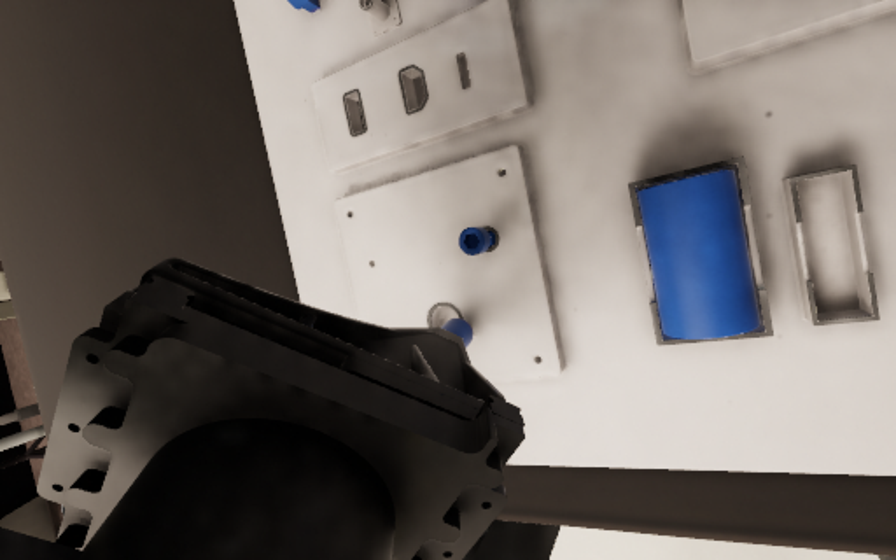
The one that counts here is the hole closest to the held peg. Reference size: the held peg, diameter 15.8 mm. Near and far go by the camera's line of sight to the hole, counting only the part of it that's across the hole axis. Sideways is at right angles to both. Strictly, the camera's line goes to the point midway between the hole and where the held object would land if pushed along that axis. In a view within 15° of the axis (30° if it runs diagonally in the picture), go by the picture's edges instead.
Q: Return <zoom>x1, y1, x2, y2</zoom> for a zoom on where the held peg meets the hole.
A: <zoom>390, 230, 570, 410</zoom>
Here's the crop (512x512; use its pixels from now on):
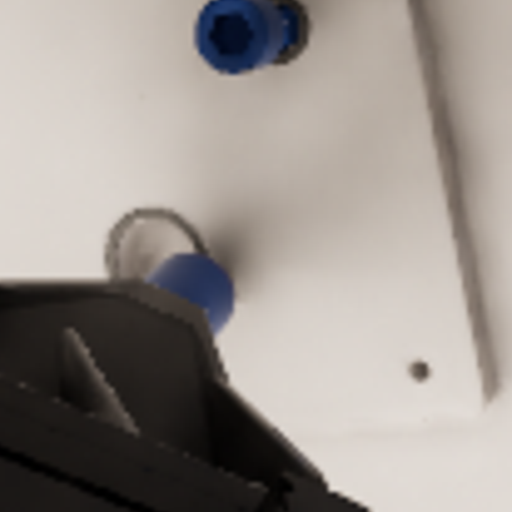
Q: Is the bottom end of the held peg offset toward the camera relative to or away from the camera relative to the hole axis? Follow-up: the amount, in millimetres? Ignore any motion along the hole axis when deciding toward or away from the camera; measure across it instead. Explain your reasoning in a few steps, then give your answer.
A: Leading end at (193,294), hole at (155,264)
Gap along the axis ≈ 5.8 mm
Pushed straight in, it lands at (206,286)
Its miss has a component of 34.0 px toward the camera
Scale that way ≈ 4.85 px/mm
Offset = 34.0 / 4.85 = 7.0 mm
=> toward, 7.0 mm
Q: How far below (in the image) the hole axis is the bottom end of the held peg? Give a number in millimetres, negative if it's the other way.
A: 7.9
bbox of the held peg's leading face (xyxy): [150, 251, 236, 337]
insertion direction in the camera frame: [0.43, -0.14, 0.89]
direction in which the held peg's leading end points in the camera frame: [0.32, -0.21, 0.92]
